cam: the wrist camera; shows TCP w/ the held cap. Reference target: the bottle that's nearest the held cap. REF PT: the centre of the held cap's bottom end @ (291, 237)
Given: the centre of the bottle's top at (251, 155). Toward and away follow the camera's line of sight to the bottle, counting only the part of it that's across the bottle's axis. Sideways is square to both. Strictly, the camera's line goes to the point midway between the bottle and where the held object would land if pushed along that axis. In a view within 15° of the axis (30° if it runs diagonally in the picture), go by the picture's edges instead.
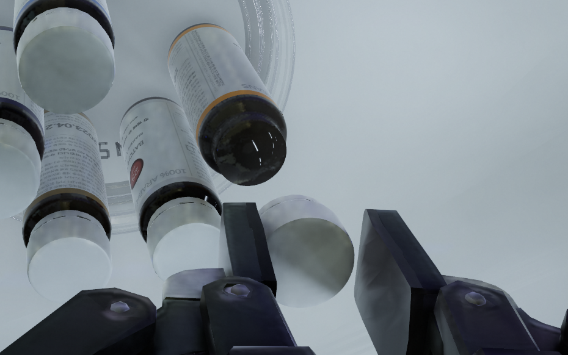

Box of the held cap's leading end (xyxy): [245, 194, 336, 278]
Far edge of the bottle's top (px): (265, 182)
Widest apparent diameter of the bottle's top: 72 px
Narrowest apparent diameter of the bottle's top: 60 px
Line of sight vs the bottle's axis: 32°
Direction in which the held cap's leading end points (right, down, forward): [-0.11, -0.35, 0.93]
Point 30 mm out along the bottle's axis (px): (283, 218)
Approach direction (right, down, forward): [-0.17, -0.50, 0.85]
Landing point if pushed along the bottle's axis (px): (256, 167)
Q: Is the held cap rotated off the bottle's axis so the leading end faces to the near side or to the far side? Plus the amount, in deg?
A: Far side, 10°
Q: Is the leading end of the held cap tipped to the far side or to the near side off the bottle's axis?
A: Far side
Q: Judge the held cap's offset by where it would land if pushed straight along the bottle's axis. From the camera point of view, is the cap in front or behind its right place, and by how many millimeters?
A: Behind, 3.9 mm
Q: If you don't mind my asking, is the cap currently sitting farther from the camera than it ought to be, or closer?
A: farther
